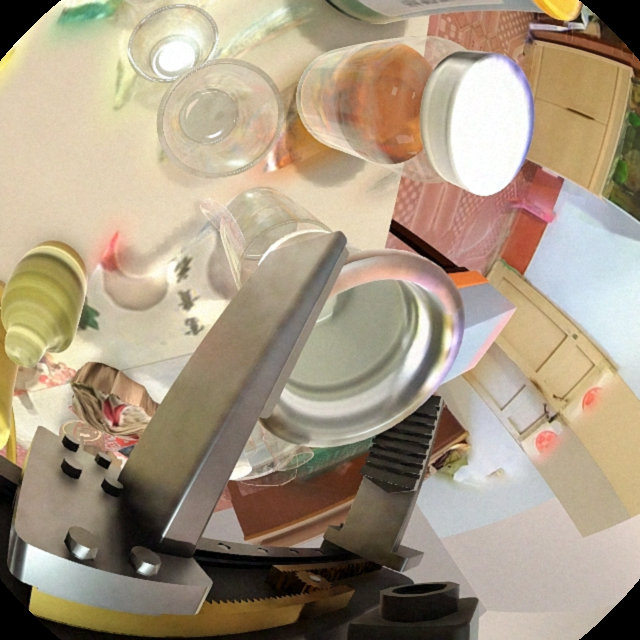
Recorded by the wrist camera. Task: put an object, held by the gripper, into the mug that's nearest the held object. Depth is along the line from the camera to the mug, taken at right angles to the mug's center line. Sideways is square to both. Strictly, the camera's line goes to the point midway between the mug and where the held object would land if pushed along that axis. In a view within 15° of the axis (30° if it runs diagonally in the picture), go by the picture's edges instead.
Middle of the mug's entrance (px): x=292, y=271
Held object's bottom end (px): x=307, y=280
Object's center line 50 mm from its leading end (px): x=344, y=334
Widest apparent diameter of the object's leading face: 106 px
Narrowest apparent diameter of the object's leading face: 93 px
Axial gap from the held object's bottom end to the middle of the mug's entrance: 36 mm
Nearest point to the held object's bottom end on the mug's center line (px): x=315, y=305
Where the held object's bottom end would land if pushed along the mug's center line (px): x=283, y=248
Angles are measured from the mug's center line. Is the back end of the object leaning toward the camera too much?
Yes
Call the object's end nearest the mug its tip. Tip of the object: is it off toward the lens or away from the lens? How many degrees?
Away from the lens, 14°
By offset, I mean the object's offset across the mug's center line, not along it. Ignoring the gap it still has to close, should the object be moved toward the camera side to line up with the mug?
No
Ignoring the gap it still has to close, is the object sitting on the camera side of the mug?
Yes
